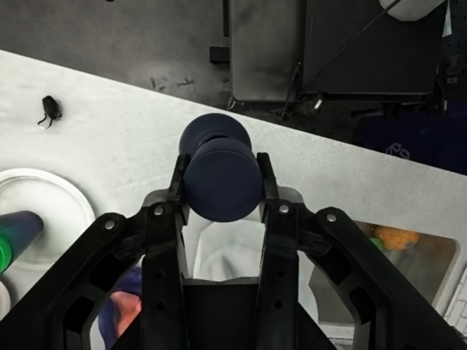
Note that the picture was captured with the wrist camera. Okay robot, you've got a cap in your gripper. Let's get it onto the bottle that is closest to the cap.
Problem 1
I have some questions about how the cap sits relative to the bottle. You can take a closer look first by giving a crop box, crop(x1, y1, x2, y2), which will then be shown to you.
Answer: crop(160, 110, 280, 230)
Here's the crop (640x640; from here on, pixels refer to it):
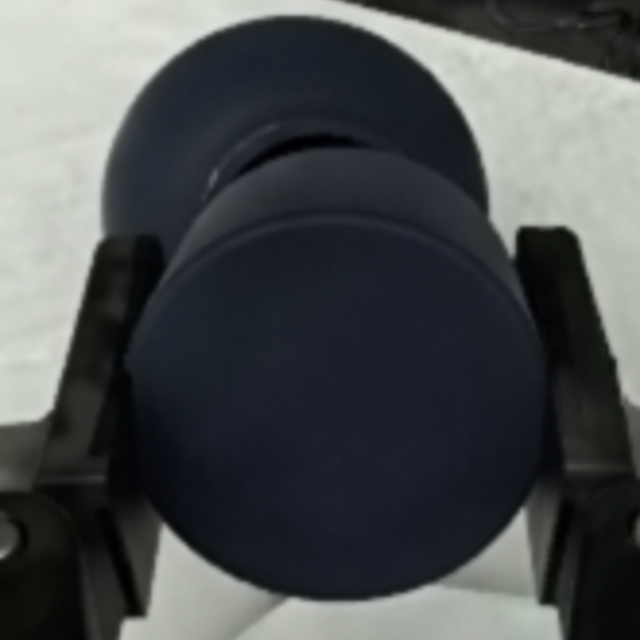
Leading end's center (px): (345, 320)
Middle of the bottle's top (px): (322, 247)
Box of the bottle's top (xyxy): [196, 118, 445, 369]
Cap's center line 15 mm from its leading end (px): (340, 369)
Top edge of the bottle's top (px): (321, 118)
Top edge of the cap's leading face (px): (342, 144)
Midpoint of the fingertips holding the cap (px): (343, 282)
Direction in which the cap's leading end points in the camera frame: [-0.01, -0.38, 0.93]
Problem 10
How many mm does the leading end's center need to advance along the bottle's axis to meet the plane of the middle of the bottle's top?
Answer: Unclear from nearly end-on: about 28 to 46 mm. A side view would settle it.
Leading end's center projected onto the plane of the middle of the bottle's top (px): (321, 282)
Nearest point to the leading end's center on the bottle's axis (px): (347, 278)
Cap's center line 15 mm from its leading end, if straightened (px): (360, 345)
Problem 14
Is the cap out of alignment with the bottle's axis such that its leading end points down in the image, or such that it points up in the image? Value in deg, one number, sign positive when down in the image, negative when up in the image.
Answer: -10
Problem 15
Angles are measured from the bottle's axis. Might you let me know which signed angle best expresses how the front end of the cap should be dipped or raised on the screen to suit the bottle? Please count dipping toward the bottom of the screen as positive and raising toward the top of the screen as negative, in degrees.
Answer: +10°
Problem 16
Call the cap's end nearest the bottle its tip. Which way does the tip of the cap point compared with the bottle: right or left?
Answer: Right
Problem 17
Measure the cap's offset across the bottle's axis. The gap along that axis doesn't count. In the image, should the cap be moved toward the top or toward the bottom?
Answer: Top
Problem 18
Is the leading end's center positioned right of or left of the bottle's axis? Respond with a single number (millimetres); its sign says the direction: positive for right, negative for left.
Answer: -0.3
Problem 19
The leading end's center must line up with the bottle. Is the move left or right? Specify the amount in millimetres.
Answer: 0.3 mm right
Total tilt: 13°
